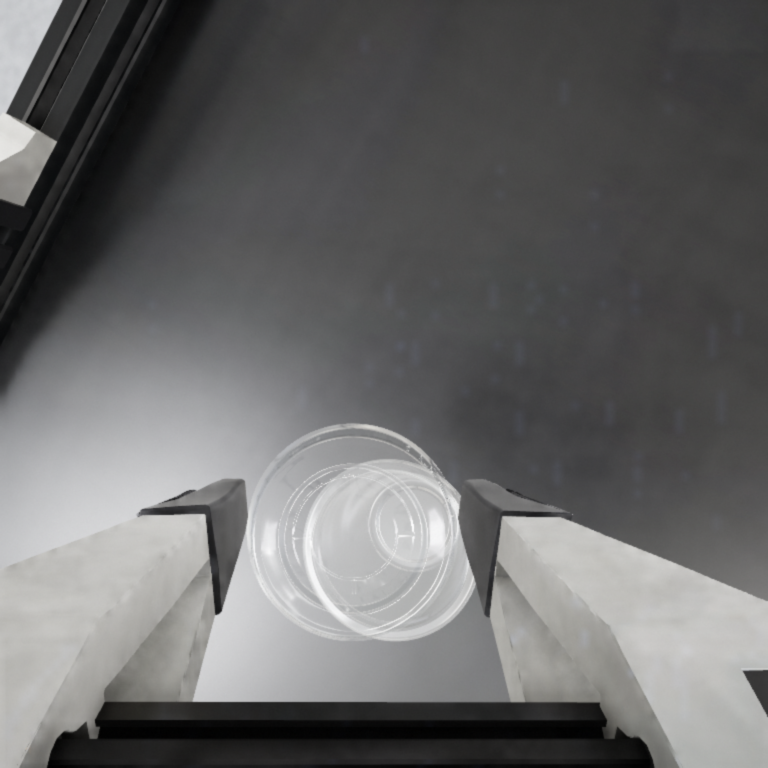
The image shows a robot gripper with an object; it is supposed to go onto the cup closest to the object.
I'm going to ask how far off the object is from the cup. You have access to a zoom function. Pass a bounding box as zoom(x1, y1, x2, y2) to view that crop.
zoom(100, 308, 560, 768)
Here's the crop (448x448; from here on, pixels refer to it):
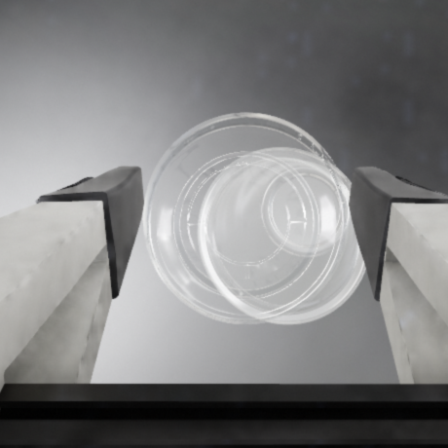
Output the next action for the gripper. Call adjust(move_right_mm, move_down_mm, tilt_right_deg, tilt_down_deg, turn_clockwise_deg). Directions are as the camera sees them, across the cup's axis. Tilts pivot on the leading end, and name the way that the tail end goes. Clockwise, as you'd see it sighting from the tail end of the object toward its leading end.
adjust(5.1, 7.3, -14, 1, 0)
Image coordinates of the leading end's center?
(246, 217)
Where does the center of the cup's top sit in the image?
(281, 236)
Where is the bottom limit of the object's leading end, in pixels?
(246, 323)
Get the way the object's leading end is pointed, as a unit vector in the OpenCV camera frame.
[-0.04, 0.02, 1.00]
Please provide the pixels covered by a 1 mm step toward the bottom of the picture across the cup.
4.0
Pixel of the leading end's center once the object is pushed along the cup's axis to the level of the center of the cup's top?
(261, 206)
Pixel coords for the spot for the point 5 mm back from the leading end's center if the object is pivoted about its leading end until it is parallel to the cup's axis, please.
(240, 222)
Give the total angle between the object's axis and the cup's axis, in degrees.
14
